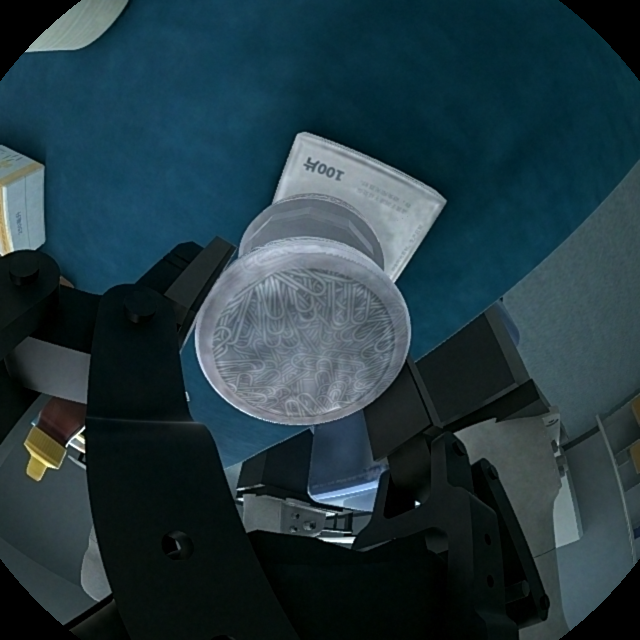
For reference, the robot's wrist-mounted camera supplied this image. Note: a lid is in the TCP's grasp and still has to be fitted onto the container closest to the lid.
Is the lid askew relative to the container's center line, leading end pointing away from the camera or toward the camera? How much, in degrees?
13 degrees away
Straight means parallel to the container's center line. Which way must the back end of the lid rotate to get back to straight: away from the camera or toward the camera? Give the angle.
Away from the camera, 13°
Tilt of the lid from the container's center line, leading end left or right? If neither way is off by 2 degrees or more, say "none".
Left
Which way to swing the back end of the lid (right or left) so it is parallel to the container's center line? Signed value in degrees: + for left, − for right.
9
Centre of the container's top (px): (306,281)
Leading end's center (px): (303,337)
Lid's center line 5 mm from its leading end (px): (304,347)
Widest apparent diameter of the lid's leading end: 198 px
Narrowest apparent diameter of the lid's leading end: 169 px
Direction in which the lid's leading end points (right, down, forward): [-0.11, -0.50, 0.86]
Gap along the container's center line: 31.0 mm
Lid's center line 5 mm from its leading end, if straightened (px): (300,349)
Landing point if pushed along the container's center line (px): (314,281)
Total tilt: 16 degrees
